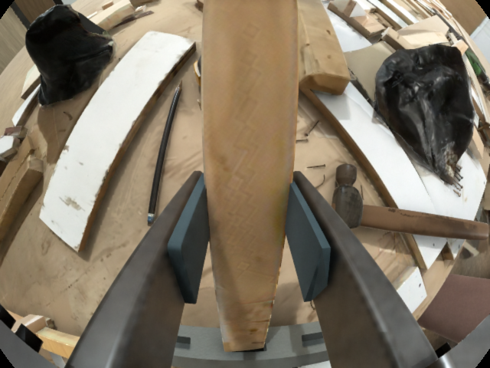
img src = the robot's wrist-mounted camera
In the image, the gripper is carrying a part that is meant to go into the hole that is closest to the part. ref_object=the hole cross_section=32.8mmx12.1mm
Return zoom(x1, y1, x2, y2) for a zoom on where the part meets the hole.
zoom(170, 240, 290, 360)
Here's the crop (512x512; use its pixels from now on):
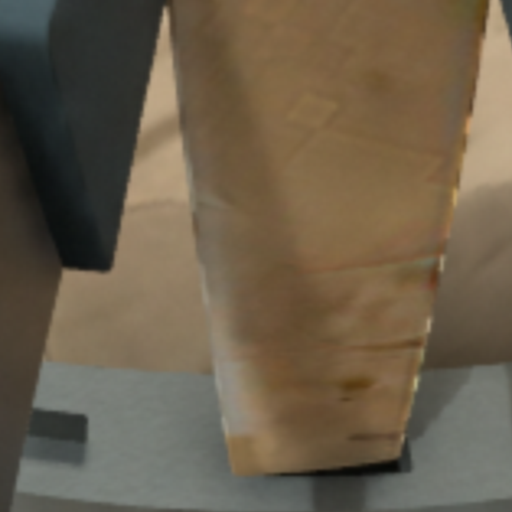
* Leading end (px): (313, 446)
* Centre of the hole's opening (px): (326, 450)
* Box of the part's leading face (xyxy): [232, 414, 398, 477]
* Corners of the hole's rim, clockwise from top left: (242, 424), (407, 420), (412, 472), (240, 476)
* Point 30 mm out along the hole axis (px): (330, 393)
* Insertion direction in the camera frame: [-0.02, 0.91, 0.41]
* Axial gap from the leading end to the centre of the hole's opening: 1.4 mm
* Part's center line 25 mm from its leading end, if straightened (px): (315, 399)
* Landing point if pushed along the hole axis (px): (313, 448)
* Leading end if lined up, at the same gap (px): (326, 447)

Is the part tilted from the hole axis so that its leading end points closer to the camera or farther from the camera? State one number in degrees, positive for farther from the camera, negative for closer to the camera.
-1

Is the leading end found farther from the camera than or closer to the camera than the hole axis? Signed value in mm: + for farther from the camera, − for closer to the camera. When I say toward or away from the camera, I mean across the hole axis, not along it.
0.3

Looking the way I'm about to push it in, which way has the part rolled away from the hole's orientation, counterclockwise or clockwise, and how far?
Counterclockwise, 6°.

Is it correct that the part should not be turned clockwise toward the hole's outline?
No
